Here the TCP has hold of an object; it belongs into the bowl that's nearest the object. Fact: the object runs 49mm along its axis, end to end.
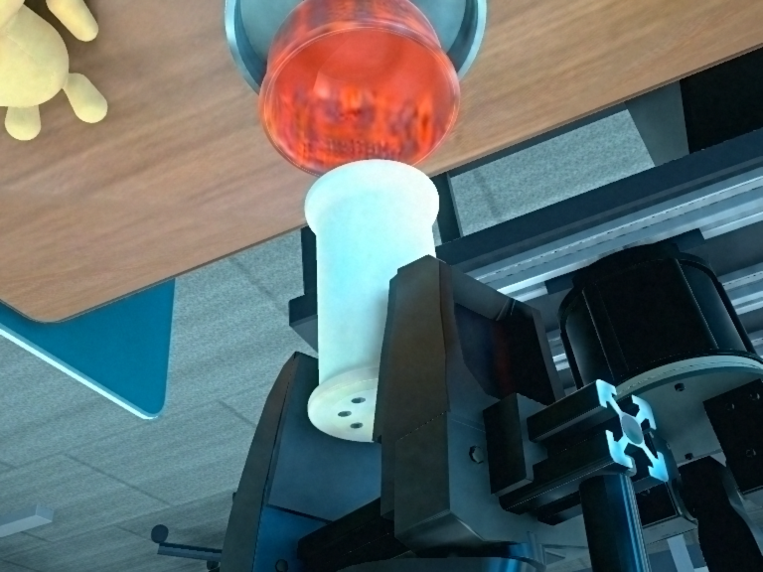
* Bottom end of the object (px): (371, 205)
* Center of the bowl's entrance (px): (361, 112)
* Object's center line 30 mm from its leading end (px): (381, 323)
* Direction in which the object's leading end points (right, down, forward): [-0.07, -0.83, 0.55]
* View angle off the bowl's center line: 39 degrees
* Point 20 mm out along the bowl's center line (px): (369, 171)
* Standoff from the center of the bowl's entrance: 25 mm
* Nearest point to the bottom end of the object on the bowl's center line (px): (371, 187)
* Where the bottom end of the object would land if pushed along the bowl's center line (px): (361, 129)
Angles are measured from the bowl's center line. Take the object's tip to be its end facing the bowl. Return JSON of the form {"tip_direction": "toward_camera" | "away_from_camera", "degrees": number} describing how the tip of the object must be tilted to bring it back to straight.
{"tip_direction": "away_from_camera", "degrees": 4}
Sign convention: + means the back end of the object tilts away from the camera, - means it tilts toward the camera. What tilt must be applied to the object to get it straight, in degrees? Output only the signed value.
-4
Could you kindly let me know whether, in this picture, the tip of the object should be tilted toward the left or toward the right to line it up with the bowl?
The tip should be tilted toward the left.
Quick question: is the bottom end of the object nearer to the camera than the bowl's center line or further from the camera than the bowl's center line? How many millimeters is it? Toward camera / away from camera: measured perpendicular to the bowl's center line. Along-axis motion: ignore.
Further, 5 mm
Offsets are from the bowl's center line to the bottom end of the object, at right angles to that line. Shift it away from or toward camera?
Toward
